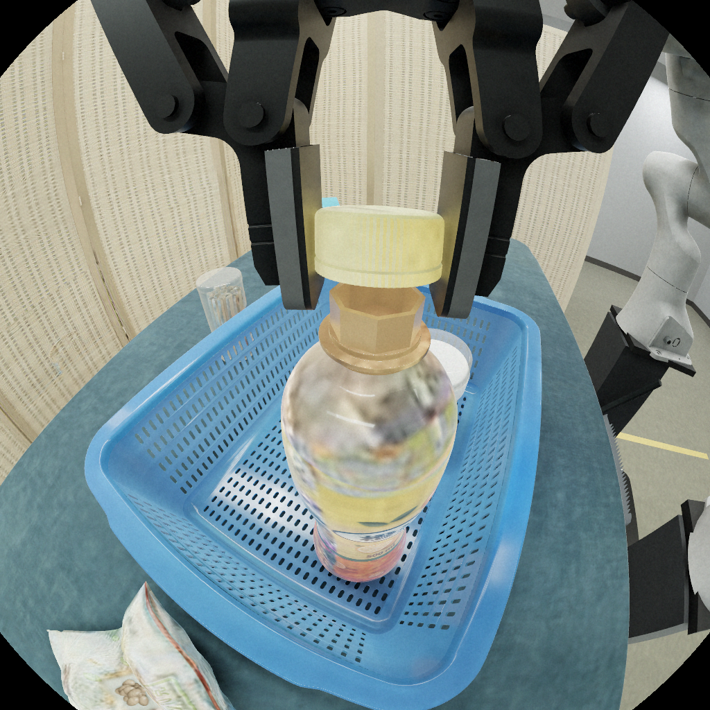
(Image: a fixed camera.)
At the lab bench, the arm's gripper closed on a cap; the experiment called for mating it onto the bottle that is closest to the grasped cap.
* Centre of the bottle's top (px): (377, 293)
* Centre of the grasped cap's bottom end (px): (378, 267)
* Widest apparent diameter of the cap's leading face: 127 px
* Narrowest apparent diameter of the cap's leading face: 34 px
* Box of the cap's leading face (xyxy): [314, 254, 441, 288]
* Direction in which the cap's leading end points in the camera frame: [-0.02, 0.85, 0.52]
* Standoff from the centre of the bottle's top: 0.0081 m
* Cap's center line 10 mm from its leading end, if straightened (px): (380, 228)
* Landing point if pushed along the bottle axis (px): (376, 296)
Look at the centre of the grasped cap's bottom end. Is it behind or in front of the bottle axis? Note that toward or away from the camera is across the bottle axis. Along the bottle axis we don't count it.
In front
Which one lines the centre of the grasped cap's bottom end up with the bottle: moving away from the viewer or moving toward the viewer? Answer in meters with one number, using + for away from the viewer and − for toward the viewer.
0.0019
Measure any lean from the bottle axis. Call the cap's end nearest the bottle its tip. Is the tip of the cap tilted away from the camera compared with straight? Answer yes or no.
no
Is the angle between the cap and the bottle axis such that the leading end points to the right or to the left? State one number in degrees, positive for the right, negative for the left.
1.0
